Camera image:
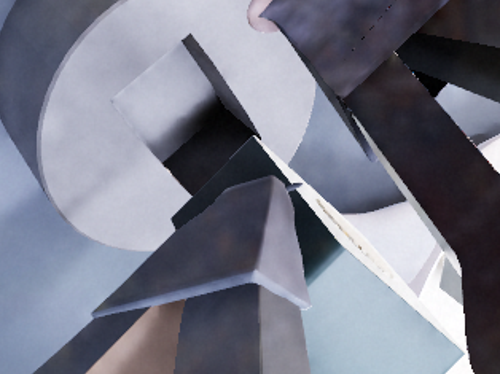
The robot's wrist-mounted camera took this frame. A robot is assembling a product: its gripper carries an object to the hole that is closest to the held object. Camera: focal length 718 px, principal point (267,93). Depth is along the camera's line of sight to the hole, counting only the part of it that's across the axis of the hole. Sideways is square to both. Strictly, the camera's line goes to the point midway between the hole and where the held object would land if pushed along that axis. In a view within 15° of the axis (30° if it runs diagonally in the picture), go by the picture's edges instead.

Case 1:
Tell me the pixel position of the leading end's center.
(272,225)

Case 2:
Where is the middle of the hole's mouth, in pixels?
(192,121)

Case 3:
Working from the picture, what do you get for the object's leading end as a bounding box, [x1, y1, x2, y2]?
[168, 132, 363, 307]

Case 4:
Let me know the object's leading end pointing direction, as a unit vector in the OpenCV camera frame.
[-0.35, -0.36, 0.86]

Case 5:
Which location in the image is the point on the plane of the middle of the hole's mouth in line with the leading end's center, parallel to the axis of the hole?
(183,137)

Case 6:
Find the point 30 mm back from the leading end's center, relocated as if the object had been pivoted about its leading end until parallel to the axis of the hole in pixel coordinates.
(374,326)

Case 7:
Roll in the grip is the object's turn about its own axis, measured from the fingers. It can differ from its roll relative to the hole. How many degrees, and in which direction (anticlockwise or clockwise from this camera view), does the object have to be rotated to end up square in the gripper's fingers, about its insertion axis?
8°, clockwise

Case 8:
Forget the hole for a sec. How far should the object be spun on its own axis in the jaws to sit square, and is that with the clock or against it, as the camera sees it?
8 degrees with the clock

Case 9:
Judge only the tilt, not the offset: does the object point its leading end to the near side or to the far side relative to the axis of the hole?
far side

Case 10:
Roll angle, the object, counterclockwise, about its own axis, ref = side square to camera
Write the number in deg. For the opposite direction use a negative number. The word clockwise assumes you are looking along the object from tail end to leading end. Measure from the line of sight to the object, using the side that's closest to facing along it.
13

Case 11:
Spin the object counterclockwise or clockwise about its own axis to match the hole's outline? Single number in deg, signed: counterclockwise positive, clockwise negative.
-10

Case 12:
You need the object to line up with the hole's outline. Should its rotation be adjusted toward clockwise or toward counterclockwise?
It should be adjusted toward clockwise.
